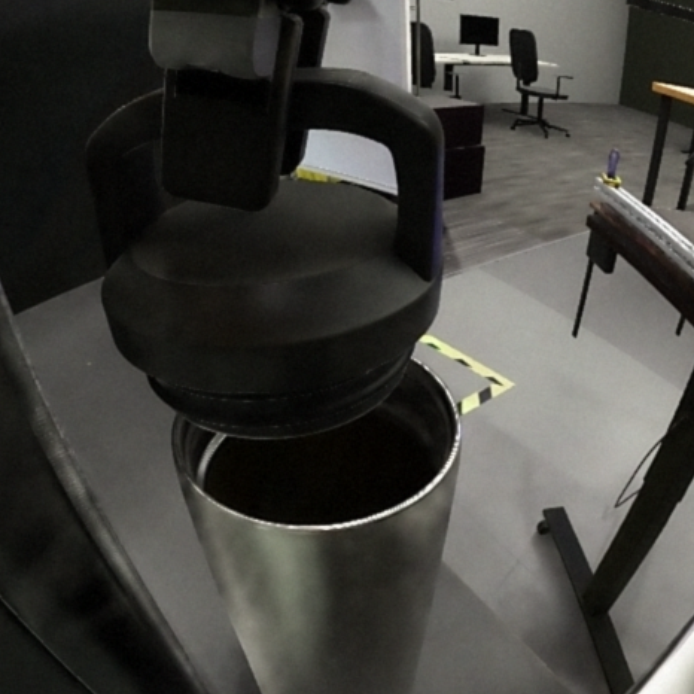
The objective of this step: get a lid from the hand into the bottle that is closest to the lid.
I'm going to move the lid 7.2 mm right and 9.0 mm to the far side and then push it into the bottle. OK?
No. That move goes the wrong way. Move the lid 7.2 mm right and 9.0 mm to the near side. Then guide it straight in.
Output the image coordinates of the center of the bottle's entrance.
[315, 414]
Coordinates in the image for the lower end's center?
[280, 356]
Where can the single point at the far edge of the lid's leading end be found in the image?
[276, 296]
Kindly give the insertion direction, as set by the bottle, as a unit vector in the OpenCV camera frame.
[0.05, 0.67, 0.74]
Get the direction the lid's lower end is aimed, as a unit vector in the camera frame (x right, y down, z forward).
[0.04, 0.65, 0.76]
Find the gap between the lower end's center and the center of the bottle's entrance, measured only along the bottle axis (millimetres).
12.5 mm
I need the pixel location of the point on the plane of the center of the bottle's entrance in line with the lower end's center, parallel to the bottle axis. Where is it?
[285, 395]
